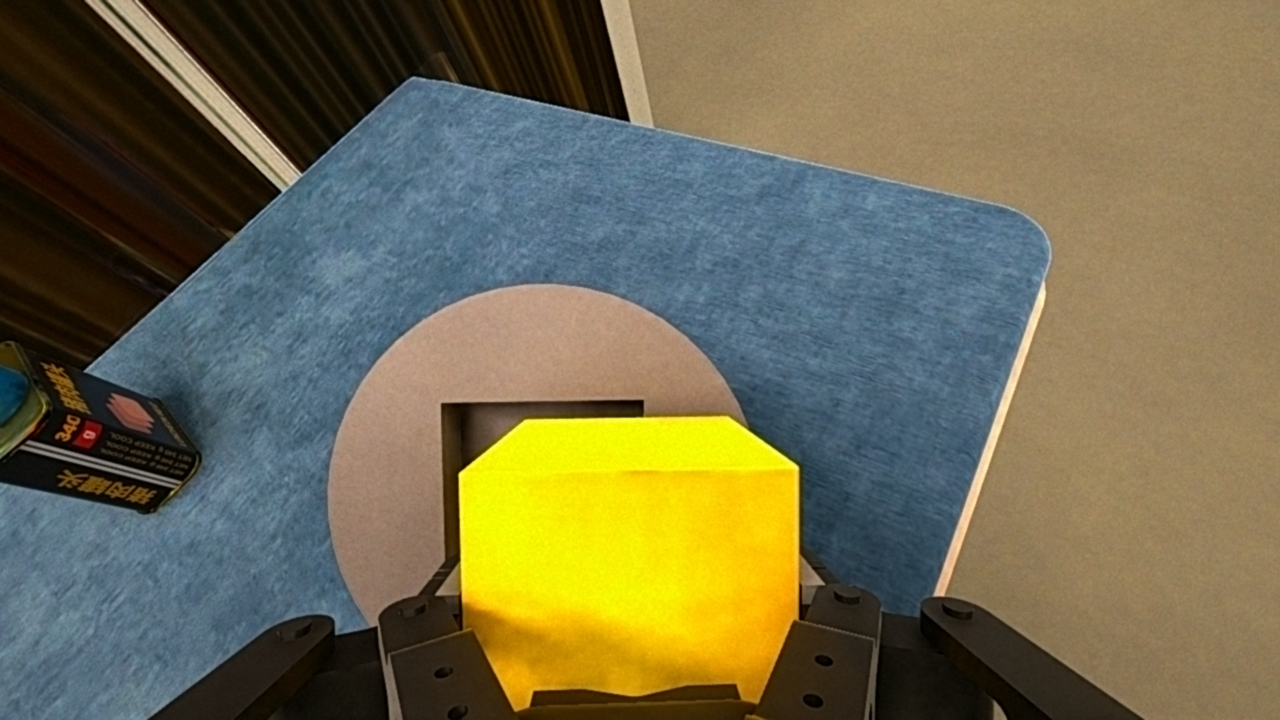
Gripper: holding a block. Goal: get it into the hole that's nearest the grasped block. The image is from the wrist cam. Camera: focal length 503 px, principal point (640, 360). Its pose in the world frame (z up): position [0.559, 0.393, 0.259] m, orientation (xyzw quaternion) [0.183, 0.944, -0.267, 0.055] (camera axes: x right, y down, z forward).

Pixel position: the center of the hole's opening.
(544, 501)
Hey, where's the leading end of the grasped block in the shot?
(628, 518)
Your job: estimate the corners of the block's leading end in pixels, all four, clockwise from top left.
(524, 419), (728, 416), (729, 614), (528, 620)
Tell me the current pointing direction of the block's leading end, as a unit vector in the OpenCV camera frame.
[-0.03, -0.04, 1.00]
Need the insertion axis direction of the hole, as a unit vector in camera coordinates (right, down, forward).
[-0.01, -0.03, 1.00]
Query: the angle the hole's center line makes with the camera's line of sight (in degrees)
20 degrees
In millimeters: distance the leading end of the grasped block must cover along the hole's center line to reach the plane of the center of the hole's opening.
2.2 mm
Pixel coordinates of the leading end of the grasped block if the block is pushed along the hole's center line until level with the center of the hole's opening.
(628, 516)
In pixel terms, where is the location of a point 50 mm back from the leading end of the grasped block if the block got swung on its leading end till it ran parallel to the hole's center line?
(625, 589)
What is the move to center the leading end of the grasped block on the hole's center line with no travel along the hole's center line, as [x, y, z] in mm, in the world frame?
[25.1, -13.1, 8.6]
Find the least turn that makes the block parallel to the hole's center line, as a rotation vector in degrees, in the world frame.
[1, 1, -1]
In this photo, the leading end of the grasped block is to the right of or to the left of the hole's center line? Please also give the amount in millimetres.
right, 29.4 mm
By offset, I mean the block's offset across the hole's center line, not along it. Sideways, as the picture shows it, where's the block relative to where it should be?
Too far right
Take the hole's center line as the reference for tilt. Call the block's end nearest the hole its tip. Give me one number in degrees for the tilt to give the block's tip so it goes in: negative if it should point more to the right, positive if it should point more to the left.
-2°
